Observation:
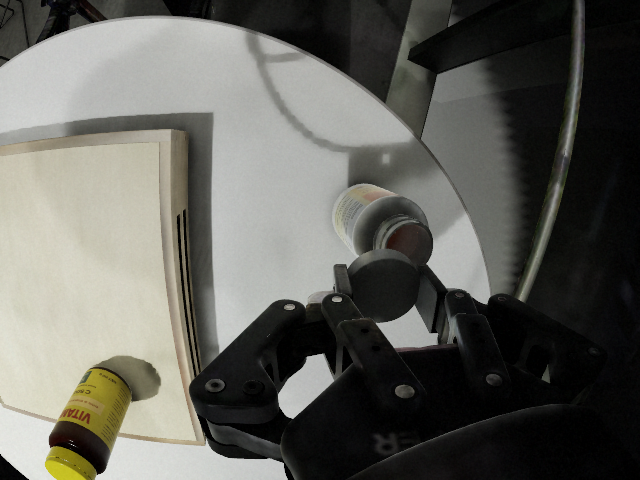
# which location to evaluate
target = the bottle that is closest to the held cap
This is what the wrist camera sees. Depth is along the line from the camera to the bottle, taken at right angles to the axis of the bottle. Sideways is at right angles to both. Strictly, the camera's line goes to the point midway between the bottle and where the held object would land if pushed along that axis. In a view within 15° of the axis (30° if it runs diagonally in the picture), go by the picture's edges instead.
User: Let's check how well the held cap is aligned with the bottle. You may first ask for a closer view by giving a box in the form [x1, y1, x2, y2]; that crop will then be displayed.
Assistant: [210, 160, 440, 390]
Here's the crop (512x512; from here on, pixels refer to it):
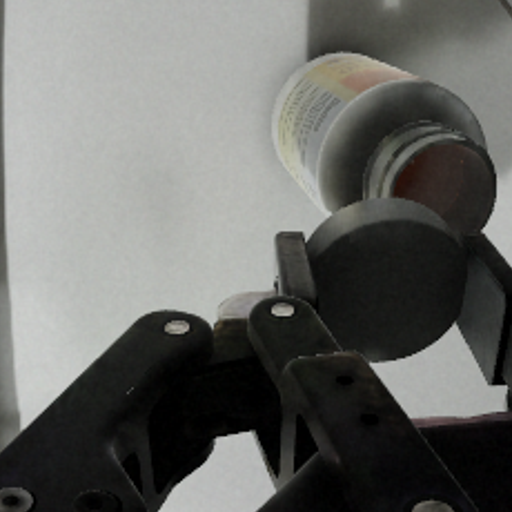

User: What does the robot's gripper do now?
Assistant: Tilt the held cap's rear end 11° toward the top of the picture, pivoting on its leading end. Shift the held cap 25.4 mm toward the top of the picture and 13.6 mm further from the camera. Then push it straight on.

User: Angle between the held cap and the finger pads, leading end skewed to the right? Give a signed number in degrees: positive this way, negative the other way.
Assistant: -1
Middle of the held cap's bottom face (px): (378, 271)
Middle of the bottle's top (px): (444, 199)
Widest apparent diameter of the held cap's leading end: 165 px
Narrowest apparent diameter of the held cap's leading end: 137 px
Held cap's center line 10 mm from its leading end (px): (386, 293)
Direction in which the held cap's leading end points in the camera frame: [-0.02, -0.41, 0.91]
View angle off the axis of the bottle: 32°
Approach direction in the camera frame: [-0.18, -0.29, 0.94]
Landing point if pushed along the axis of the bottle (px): (350, 238)
